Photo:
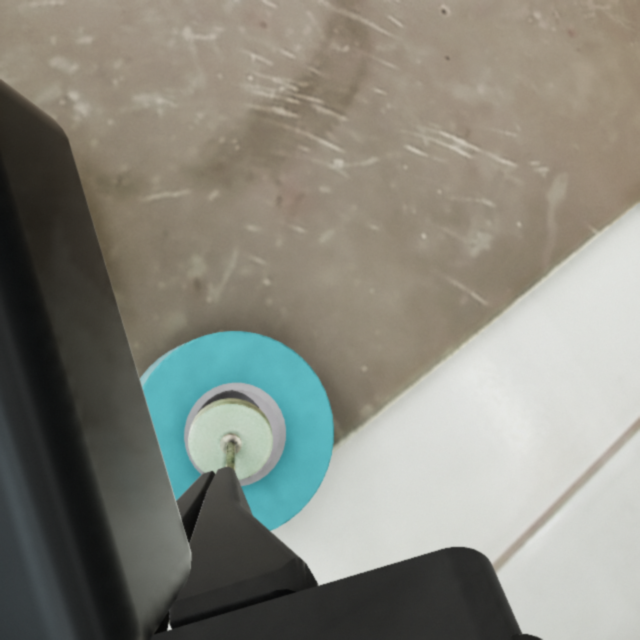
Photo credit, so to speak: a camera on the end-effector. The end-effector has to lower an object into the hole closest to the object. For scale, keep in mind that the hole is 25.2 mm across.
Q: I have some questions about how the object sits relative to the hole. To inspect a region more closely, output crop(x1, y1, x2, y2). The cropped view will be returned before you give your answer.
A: crop(90, 350, 310, 570)
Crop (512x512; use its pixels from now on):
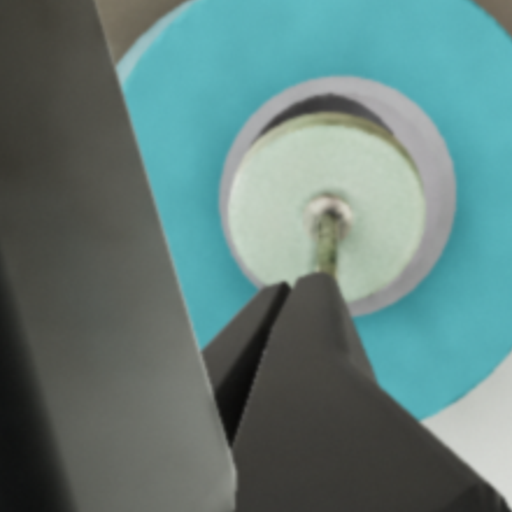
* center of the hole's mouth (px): [340, 196]
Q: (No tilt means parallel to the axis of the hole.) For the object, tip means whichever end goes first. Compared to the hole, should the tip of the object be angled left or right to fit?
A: Left.
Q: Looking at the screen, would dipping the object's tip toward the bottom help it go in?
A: Yes
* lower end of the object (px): [327, 200]
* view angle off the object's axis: 23.0 deg
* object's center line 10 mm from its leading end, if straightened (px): [344, 205]
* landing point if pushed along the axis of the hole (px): [320, 198]
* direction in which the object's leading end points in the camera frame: [-0.11, -0.25, 0.96]
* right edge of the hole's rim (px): [441, 194]
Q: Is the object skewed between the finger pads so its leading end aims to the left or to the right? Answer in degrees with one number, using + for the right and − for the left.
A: -3.0
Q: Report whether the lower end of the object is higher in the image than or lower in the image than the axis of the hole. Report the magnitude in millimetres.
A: lower, 0.2 mm
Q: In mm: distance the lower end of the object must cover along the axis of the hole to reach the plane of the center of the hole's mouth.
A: Hard to tell from nearly end-on: probably 0 to 16 mm. A look from the side would settle it.
